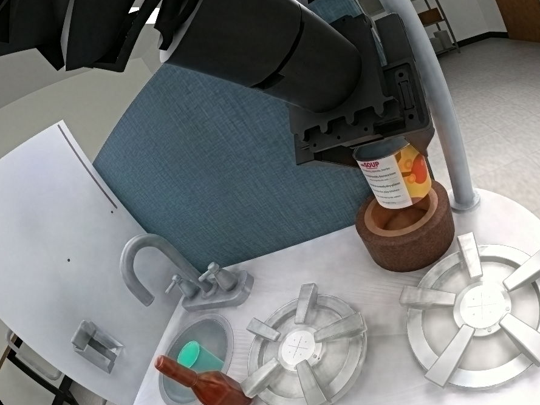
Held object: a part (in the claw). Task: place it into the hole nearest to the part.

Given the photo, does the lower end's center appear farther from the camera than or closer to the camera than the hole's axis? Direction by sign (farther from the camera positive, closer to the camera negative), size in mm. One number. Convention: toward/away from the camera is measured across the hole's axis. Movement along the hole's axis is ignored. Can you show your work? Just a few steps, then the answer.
Lower end at [403, 189], hole at [400, 206]
Gap along the axis ≈ 15.6 mm
Pushed straight in, it lands at [408, 200]
Its miss has a component of 2.6 px farther from the camera
Scale that way ≈ 0.59 px/mm
Offset = 2.6 / 0.59 = 4.4 mm
=> 4.4

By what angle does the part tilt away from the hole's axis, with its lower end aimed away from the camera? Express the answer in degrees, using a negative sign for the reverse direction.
-1

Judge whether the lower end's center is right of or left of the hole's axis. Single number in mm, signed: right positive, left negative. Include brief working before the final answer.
Lower end at [403, 189], hole at [400, 206]
Gap along the axis ≈ 15.6 mm
Pushed straight in, it lands at [408, 200]
Its miss has a component of 9.8 px right
Scale that way ≈ 0.95 px/mm
Offset = 9.8 / 0.95 = 10.3 mm
=> 10.3

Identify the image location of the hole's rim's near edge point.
[407, 227]

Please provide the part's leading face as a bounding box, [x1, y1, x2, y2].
[377, 172, 431, 208]

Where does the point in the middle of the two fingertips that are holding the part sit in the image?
[393, 157]

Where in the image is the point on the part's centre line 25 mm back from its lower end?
[395, 168]

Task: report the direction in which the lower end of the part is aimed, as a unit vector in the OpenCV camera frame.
[0.50, 0.75, 0.43]

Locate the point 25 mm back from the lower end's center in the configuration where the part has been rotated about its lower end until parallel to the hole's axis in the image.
[395, 169]
